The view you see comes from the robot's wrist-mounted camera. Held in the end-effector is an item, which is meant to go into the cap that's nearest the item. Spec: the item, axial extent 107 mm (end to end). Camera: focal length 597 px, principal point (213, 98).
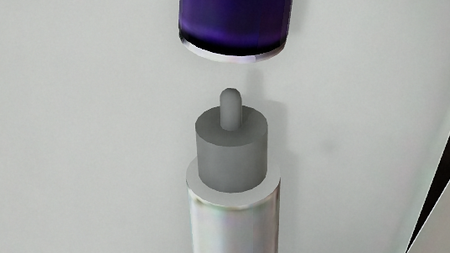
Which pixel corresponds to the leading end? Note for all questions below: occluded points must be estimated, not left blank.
(230, 89)
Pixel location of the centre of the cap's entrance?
(232, 35)
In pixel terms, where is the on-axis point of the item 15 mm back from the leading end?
(232, 182)
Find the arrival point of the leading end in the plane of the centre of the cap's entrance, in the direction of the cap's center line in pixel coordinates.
(234, 42)
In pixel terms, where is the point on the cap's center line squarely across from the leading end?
(228, 81)
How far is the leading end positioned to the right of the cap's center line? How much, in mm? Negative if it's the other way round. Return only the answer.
0.3
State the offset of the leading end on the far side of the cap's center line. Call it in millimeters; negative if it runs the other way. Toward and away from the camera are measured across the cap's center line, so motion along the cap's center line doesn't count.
-1.8
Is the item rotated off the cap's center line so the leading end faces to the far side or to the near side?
far side
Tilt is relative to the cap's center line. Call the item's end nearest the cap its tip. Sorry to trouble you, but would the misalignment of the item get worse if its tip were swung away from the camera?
Yes
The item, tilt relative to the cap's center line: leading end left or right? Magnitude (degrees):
6 deg left
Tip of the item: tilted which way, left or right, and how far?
6° to the left
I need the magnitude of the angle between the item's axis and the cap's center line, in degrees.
6
